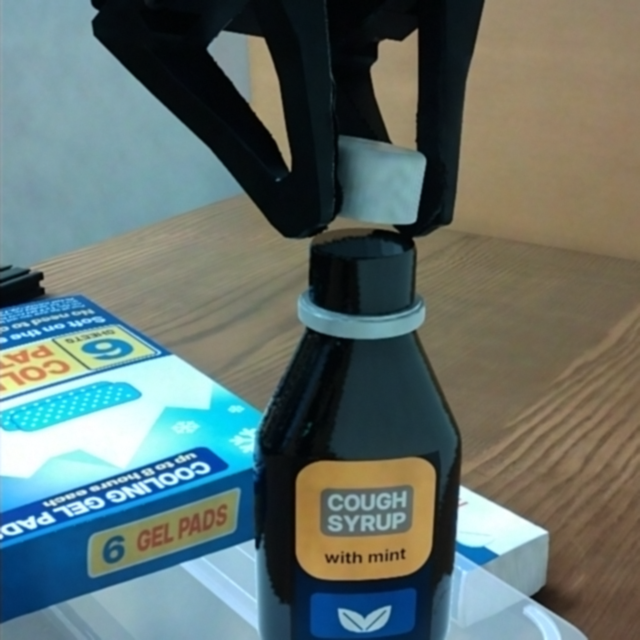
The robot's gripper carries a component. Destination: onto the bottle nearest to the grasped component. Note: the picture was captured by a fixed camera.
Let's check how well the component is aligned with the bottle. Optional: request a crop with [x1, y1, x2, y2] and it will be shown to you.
[230, 60, 480, 310]
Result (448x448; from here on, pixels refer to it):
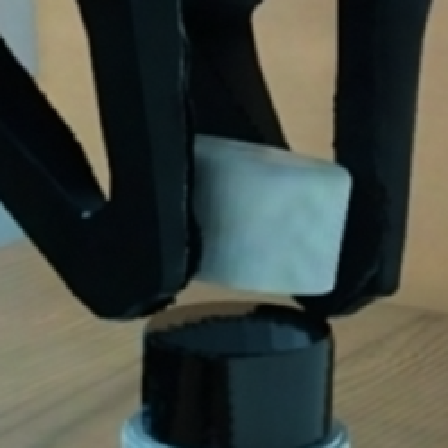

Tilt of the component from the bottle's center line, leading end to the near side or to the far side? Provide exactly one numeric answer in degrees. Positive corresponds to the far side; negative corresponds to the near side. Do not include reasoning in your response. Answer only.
-6.6

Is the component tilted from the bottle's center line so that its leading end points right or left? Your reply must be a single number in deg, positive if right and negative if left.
-8.5

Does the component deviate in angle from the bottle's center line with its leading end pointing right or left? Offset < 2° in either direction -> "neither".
Left

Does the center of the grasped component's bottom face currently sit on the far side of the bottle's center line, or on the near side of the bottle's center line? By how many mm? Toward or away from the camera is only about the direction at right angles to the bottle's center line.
4.2 mm to the far side

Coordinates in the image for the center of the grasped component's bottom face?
(217, 268)

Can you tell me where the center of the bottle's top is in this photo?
(238, 325)

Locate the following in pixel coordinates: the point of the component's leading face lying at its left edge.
(102, 248)

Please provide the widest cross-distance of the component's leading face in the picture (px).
233

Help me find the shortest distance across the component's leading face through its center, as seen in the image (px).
32

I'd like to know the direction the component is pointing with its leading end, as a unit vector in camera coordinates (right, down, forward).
[-0.17, 0.96, 0.24]

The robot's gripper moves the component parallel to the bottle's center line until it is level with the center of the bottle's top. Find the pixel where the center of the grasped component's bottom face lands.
(216, 315)

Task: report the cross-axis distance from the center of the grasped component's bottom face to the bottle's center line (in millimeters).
5.1
